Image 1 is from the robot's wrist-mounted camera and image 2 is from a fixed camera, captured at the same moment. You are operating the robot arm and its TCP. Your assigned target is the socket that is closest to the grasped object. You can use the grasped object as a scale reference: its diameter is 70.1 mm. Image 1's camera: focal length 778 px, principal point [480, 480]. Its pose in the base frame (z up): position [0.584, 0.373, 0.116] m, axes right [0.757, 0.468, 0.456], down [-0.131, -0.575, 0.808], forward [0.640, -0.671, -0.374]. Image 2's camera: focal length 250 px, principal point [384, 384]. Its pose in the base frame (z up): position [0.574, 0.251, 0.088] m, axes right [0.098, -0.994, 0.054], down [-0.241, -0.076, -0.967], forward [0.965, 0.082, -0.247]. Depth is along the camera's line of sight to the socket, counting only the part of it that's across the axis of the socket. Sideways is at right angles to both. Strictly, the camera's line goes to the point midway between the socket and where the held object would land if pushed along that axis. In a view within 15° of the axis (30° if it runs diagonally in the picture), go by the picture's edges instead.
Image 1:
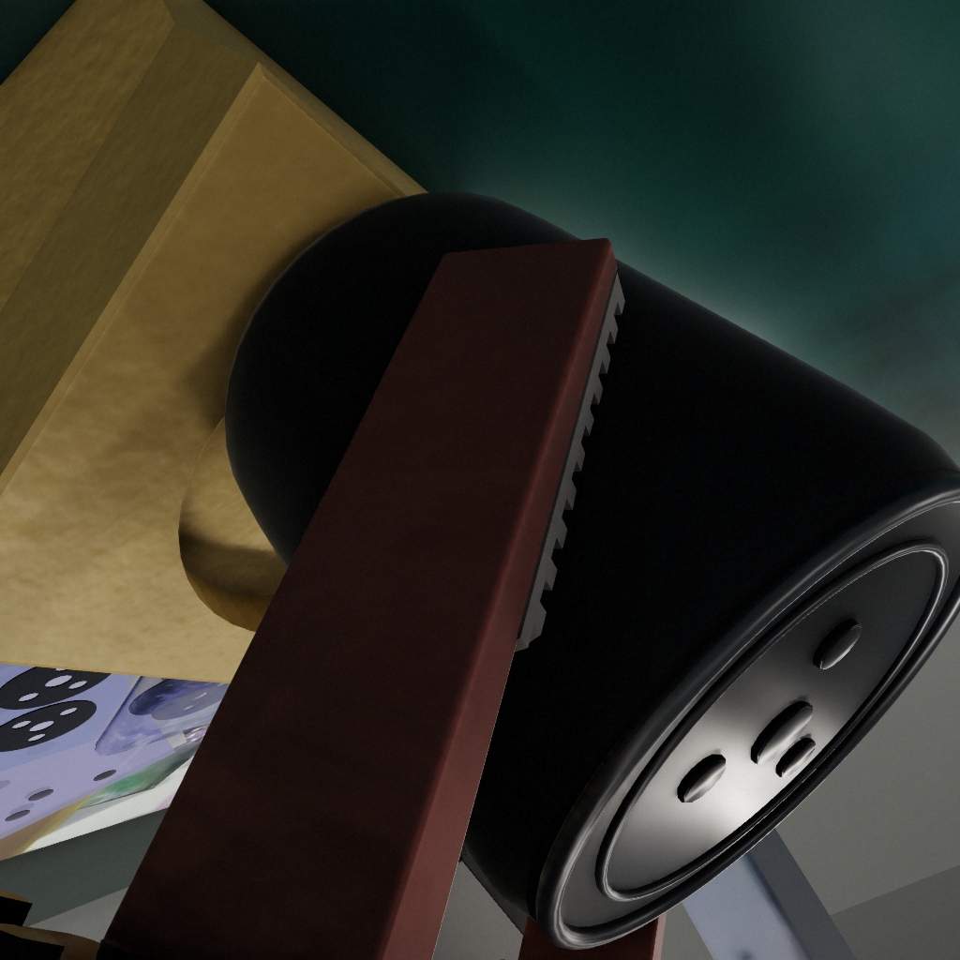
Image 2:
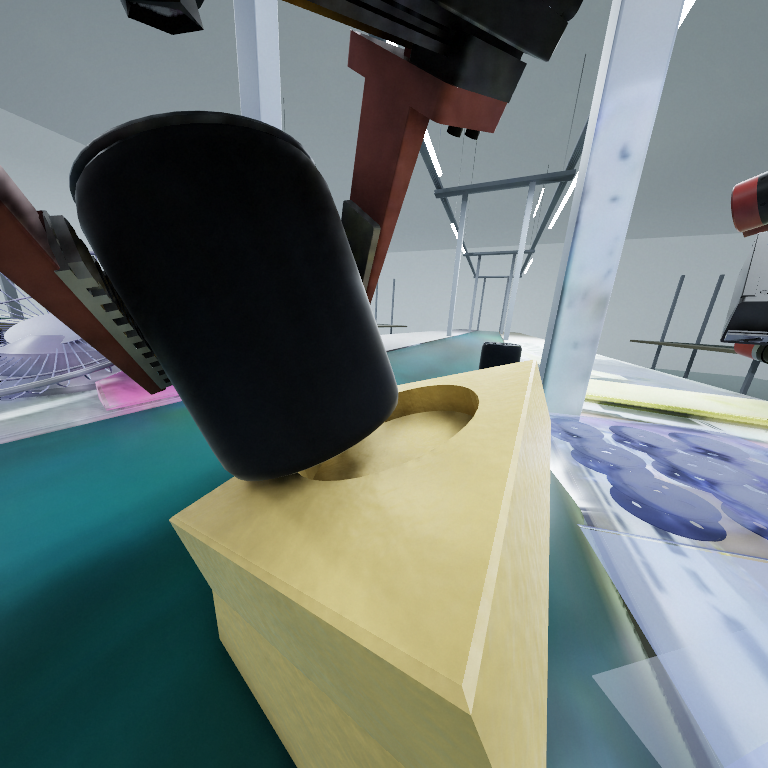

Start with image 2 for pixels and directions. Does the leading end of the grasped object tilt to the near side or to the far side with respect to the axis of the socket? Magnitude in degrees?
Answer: 3.7 degrees to the far side

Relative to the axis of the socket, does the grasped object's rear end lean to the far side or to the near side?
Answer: near side

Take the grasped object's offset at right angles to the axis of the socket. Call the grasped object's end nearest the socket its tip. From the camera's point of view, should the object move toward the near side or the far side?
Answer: Toward the near side.

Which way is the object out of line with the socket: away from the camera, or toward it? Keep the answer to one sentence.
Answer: It is out of line away from the camera.

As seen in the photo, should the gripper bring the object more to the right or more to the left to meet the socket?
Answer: It should bring it more to the right.

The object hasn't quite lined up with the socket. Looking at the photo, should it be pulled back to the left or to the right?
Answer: It should be pulled back to the right.
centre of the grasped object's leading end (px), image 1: [409, 382]
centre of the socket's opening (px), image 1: [360, 491]
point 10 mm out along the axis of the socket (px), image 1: [387, 519]
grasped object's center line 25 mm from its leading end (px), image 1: [487, 455]
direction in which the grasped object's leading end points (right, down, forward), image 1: [-0.55, -0.54, 0.64]
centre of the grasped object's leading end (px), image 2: [321, 426]
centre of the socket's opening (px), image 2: [384, 420]
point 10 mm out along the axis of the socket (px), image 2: [375, 397]
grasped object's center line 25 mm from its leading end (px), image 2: [295, 369]
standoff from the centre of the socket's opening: 4.7 mm
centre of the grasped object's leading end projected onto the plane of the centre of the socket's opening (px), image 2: [325, 436]
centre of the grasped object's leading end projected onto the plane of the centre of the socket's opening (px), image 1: [395, 370]
